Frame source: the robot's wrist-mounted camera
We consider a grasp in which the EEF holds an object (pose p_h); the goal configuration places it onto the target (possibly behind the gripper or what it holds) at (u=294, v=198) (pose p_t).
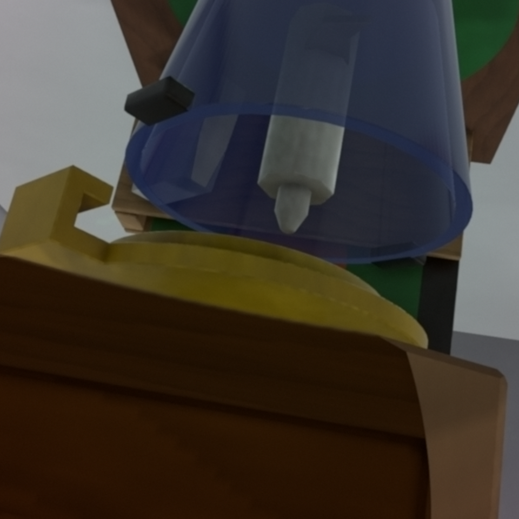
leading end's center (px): x=244, y=274
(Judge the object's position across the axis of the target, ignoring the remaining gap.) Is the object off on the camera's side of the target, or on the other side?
the camera's side
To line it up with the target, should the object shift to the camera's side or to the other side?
the other side
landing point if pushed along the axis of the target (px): x=261, y=190
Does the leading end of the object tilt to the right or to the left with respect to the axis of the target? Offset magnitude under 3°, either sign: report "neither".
neither
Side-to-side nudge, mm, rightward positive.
7 mm
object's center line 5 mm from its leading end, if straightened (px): x=239, y=299
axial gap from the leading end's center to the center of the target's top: 17 mm
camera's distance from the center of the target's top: 15.1 cm
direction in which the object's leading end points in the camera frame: [0.18, -0.92, 0.34]
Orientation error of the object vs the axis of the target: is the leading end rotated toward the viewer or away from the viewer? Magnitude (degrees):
0°
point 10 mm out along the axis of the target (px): x=285, y=245
